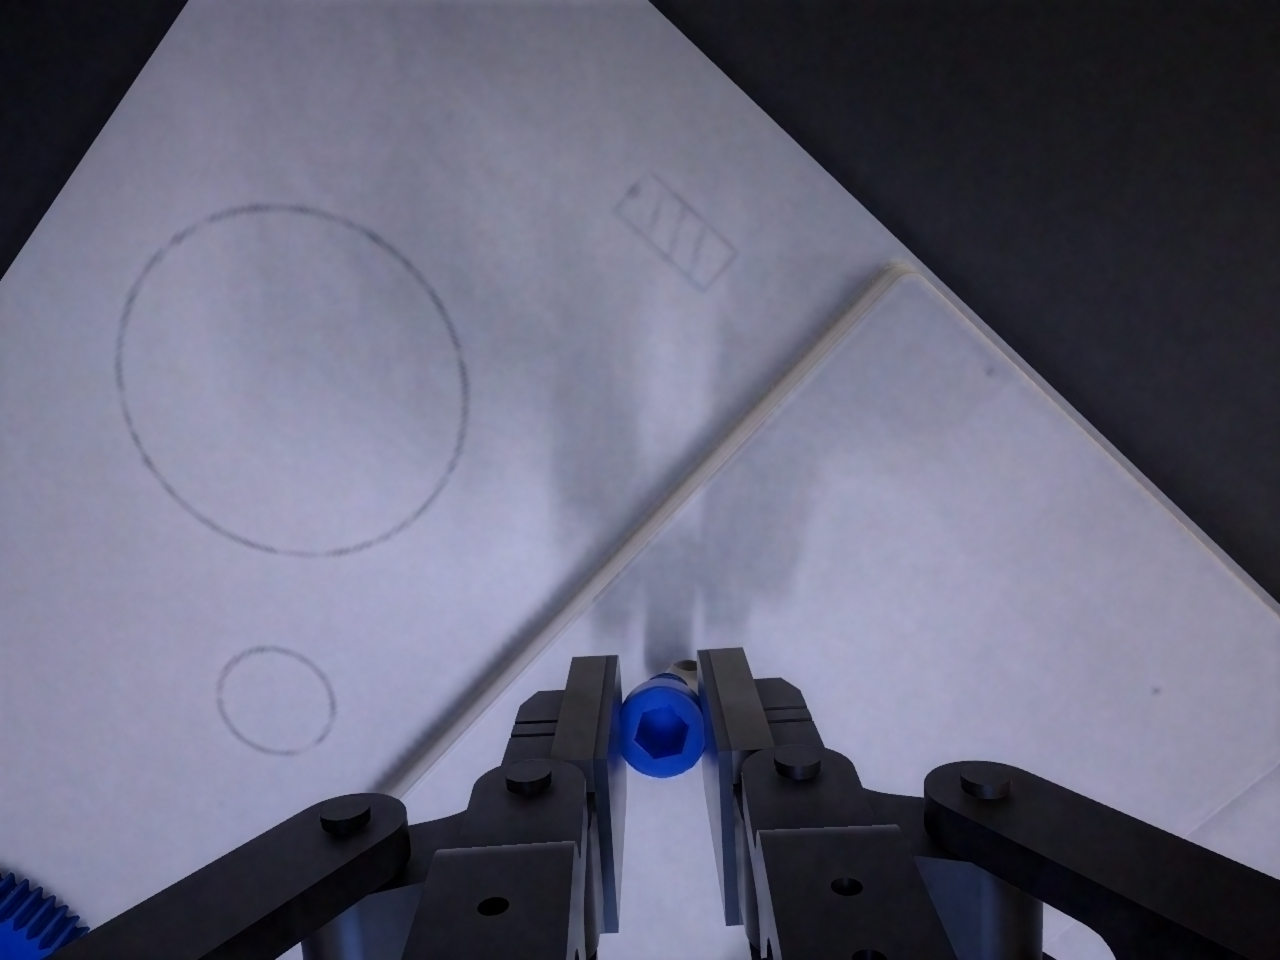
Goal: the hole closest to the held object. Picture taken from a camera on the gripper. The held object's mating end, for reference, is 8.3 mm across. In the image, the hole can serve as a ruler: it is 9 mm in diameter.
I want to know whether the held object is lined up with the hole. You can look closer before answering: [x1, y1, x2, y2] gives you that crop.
[500, 560, 790, 850]
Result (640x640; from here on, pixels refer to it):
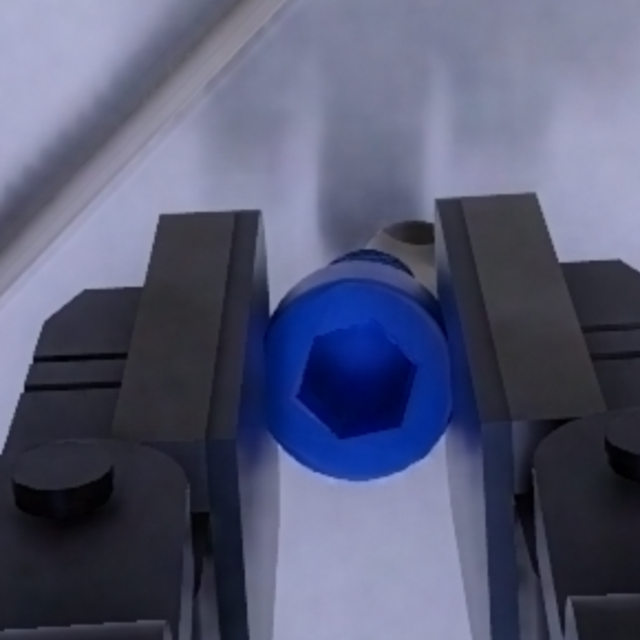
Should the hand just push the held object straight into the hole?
Not yet. Tilt the held object's rear end 18° away from the camera, pivoting on its leading end. Move the held object 3.6 mm right. Then push it straight in.
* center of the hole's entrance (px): (416, 275)
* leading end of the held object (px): (367, 303)
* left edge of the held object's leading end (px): (312, 299)
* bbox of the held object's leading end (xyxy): [312, 248, 422, 358]
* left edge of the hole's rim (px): (358, 271)
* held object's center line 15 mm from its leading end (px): (361, 342)
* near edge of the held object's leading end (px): (371, 247)
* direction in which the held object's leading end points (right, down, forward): [0.05, 0.03, 1.00]
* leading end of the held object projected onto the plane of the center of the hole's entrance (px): (370, 268)
